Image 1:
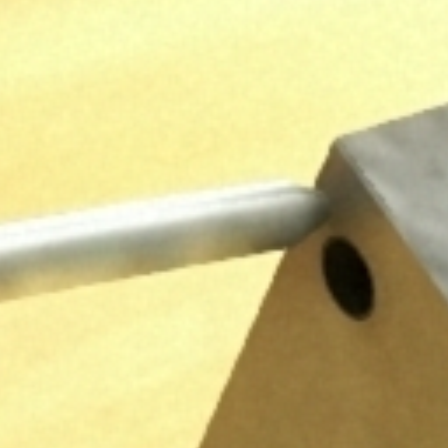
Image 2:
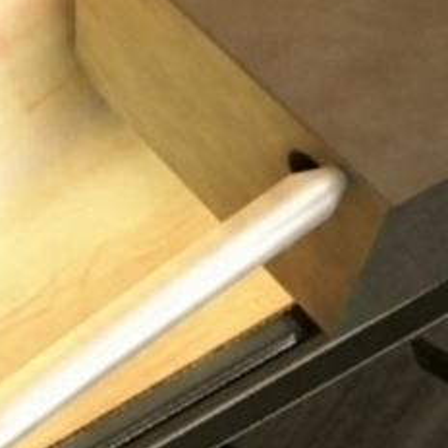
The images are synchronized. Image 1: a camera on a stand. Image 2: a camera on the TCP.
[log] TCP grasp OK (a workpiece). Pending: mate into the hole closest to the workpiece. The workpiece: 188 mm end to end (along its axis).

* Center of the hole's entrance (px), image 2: (311, 177)
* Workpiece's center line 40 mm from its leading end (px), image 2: (60, 370)
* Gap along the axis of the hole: 0 mm
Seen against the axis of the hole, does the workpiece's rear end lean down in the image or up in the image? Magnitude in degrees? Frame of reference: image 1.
Up, 8°
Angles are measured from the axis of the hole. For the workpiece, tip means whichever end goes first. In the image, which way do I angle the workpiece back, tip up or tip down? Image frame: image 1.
Tip up
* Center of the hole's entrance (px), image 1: (347, 278)
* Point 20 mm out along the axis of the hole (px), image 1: (157, 346)
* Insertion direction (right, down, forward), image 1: [0.70, -0.29, 0.66]
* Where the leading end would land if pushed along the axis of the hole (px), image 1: (323, 206)
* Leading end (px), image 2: (337, 176)
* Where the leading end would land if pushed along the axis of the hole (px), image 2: (340, 174)
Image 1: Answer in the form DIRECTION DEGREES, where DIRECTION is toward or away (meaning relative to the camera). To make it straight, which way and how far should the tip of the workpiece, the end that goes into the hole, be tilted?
toward 4
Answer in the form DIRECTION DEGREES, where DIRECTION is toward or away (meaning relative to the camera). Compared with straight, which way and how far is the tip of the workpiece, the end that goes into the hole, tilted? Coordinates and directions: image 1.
away 4
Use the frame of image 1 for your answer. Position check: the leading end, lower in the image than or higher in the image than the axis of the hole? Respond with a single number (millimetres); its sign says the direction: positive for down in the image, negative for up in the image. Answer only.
-7
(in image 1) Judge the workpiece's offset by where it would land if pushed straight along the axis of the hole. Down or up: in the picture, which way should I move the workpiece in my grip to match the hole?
down
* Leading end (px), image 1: (320, 207)
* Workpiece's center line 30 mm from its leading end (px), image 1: (18, 253)
